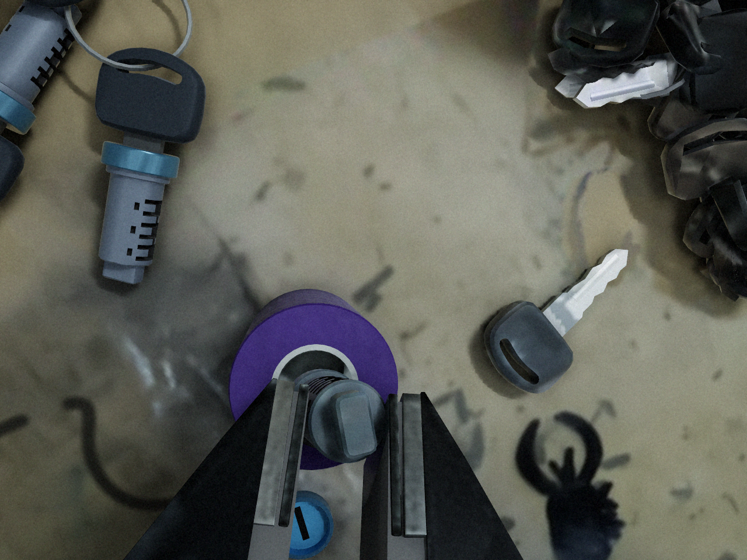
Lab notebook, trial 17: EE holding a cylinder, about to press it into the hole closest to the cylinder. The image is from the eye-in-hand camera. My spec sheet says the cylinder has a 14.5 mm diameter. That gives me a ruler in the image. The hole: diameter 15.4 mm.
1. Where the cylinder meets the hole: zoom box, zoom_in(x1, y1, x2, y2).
zoom_in(230, 290, 460, 520)
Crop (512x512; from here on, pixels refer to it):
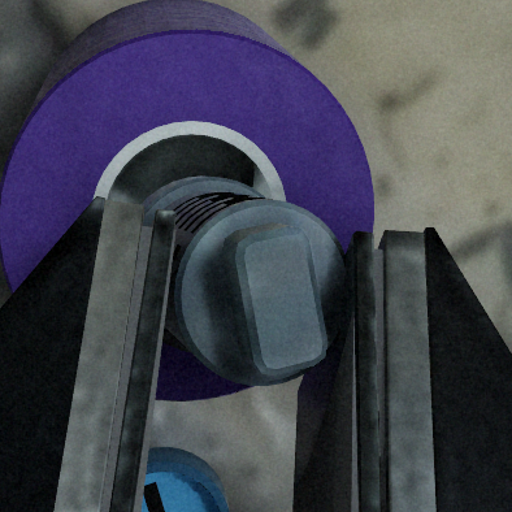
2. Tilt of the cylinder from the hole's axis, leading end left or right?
left
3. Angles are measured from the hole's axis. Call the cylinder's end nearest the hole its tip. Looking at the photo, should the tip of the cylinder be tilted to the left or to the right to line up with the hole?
To the right.
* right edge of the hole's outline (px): [272, 200]
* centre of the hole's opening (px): [190, 218]
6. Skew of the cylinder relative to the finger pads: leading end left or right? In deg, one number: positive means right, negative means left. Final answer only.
-9
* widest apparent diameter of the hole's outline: 172 px
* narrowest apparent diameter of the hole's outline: 165 px
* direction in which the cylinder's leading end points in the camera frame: [-0.26, 0.13, 0.96]
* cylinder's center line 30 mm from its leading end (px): [280, 299]
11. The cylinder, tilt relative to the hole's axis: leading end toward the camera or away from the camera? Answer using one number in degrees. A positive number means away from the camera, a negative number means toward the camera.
9
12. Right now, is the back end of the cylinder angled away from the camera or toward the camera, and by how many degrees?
Toward the camera, 9 degrees
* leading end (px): [200, 259]
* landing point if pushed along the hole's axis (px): [198, 247]
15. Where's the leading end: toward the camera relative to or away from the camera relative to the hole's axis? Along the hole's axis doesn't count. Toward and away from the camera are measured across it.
away
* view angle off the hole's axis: 14°
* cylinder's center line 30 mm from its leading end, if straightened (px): [227, 391]
